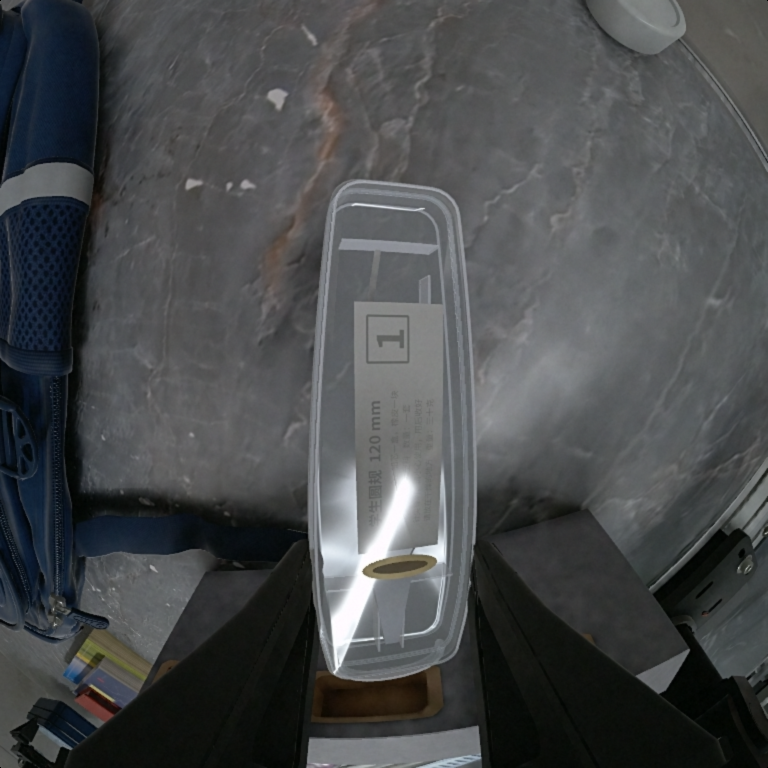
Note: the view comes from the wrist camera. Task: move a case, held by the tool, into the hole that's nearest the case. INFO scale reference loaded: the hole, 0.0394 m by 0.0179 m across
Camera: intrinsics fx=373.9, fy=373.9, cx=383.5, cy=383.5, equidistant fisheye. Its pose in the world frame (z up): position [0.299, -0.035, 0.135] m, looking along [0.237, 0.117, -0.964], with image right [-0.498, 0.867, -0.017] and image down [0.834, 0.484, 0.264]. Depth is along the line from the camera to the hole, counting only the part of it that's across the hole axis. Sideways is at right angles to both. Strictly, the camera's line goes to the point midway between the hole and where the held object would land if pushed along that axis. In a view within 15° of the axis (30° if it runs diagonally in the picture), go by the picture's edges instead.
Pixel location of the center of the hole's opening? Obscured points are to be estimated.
(367,694)
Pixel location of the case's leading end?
(390,676)
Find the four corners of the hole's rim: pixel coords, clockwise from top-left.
(314,675), (425,667), (429,711), (307,716)
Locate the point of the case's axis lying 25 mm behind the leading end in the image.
(391,624)
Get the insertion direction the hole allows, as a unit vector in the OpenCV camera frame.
[0.22, 0.94, 0.25]
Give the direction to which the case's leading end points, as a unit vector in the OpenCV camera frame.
[0.00, 1.00, 0.08]
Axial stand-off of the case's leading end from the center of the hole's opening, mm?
2.7 mm
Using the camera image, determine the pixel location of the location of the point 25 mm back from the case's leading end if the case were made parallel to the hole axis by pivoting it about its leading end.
(372,636)
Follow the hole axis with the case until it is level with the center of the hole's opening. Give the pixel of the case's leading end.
(392,679)
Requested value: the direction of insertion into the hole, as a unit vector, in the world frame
[0.73, 0.68, 0.00]
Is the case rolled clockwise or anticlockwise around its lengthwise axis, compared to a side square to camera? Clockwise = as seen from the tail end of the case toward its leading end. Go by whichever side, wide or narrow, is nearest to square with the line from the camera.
anticlockwise
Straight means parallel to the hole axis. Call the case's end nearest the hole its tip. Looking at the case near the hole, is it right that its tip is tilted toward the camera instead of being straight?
Yes
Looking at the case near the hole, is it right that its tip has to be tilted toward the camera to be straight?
No
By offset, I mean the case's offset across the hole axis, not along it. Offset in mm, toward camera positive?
-1.3 mm
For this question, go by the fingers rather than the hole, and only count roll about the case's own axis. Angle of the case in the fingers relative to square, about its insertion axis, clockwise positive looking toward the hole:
-14°
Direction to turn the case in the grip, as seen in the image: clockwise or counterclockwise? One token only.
clockwise
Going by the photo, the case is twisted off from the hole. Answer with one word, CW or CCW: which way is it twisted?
CCW
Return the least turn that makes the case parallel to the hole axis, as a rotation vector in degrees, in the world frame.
[-7, 8, 12]
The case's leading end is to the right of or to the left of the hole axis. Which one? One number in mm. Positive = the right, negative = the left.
+9.7
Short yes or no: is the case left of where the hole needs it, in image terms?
No
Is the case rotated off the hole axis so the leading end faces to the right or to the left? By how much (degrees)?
16 degrees left
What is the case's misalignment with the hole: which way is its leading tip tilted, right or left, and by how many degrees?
Left, 16 degrees
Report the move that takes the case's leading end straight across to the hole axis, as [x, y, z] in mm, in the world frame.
[5.7, -6.1, 5.2]
